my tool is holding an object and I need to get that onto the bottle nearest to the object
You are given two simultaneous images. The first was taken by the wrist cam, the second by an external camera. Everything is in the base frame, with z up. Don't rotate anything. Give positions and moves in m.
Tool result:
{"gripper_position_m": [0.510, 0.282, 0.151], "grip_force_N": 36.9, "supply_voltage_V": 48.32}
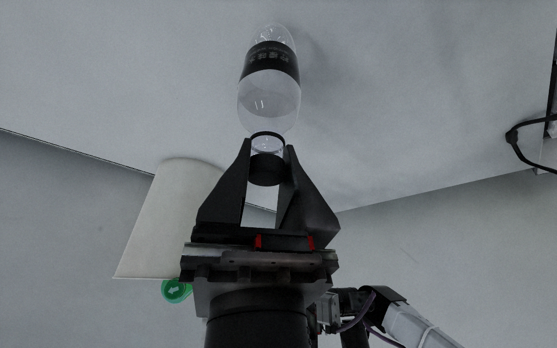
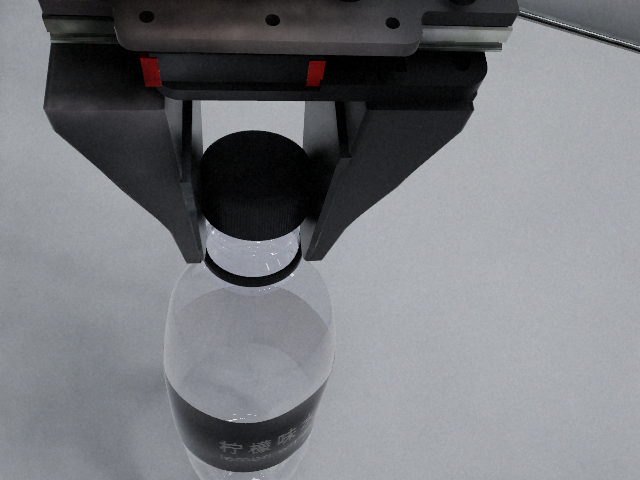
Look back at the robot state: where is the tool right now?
[0.510, 0.282, 0.151]
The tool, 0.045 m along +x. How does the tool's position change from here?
[0.045, 0.000, 0.000]
